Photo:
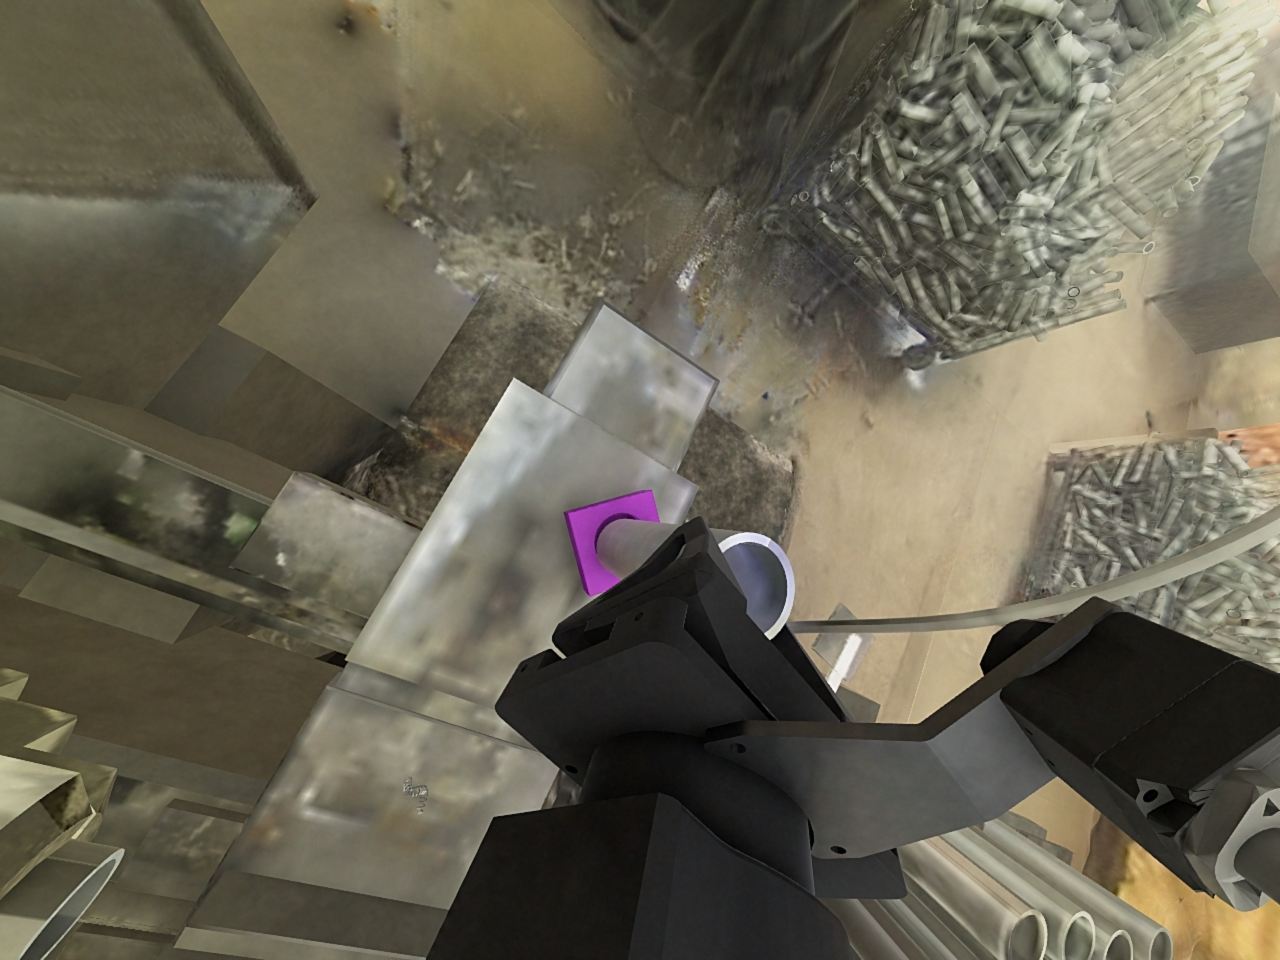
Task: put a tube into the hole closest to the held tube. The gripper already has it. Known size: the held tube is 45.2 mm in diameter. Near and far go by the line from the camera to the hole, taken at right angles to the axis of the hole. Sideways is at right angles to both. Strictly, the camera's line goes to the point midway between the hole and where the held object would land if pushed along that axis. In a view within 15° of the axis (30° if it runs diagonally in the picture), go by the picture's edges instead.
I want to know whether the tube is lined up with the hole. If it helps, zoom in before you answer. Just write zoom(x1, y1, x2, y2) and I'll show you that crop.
zoom(560, 480, 670, 590)
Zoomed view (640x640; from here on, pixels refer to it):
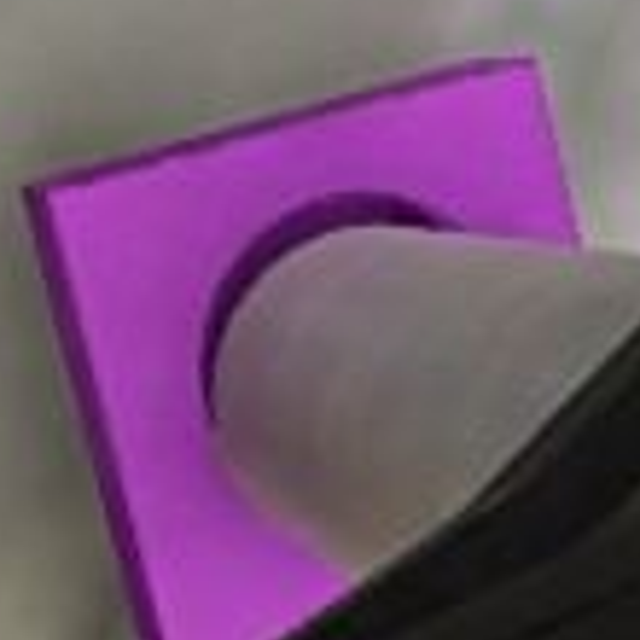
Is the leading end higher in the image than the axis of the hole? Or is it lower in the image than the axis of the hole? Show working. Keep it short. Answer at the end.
Leading end at (374, 391), hole at (364, 357)
Gap along the axis ≈ 3.3 mm
Pushed straight in, it lands at (367, 388)
Its miss has a component of 27.7 px toward the bottom of the picture
Scale that way ≈ 7.33 px/mm
Offset = 27.7 / 7.33 = 3.8 mm
=> Lower
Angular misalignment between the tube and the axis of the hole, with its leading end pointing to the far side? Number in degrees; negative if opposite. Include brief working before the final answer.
If it were straight, the tube would be seen about 18° from end-on
It's seen about 18° from end-on
Its back end leans 18 - 18 = 0°
=> 0
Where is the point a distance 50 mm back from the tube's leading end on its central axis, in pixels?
(501, 435)
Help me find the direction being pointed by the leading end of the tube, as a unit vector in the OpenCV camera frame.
[-0.33, 0.06, 0.94]
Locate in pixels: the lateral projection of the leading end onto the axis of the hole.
(371, 360)
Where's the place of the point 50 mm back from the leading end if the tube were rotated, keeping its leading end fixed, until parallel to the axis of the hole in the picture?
(498, 443)
